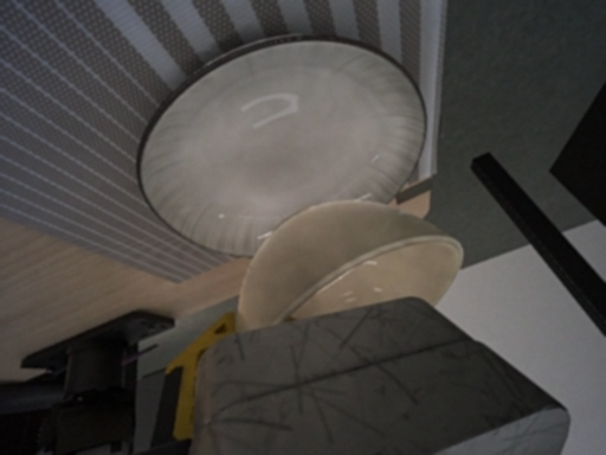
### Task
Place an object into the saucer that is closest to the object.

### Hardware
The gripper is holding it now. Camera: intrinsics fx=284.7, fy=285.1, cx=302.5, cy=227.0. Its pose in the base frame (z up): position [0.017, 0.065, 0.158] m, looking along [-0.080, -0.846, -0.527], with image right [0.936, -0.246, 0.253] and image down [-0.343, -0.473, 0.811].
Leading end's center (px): [304, 240]
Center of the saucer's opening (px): [293, 186]
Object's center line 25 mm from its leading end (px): [323, 268]
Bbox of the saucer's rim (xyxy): [144, 42, 422, 252]
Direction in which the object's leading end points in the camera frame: [-0.44, -0.62, 0.65]
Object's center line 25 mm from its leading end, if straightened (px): [315, 275]
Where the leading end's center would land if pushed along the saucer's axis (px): [292, 199]

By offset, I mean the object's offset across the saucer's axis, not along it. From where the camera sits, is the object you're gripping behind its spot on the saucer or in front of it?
Behind

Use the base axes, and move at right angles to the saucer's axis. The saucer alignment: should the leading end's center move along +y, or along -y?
+y

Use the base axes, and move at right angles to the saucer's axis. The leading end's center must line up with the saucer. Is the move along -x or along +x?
+x

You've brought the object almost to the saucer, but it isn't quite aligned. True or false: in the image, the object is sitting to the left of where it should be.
True

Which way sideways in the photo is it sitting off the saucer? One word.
left

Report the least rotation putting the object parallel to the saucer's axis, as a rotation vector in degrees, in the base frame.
[9, -15, 0]

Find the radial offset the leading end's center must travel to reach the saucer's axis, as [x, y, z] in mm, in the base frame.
[5.0, 13.1, 0.0]

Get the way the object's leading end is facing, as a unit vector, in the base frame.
[-0.25, -0.15, -0.96]

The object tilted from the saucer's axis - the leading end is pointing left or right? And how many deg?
14 degrees left

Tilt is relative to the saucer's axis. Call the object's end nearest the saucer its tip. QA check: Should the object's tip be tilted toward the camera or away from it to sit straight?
The tip should be tilted 10° toward the camera.

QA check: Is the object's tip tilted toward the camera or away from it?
The tip is tilted 10° away from the camera.
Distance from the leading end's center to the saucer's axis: 14 mm
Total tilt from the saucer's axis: 17 degrees
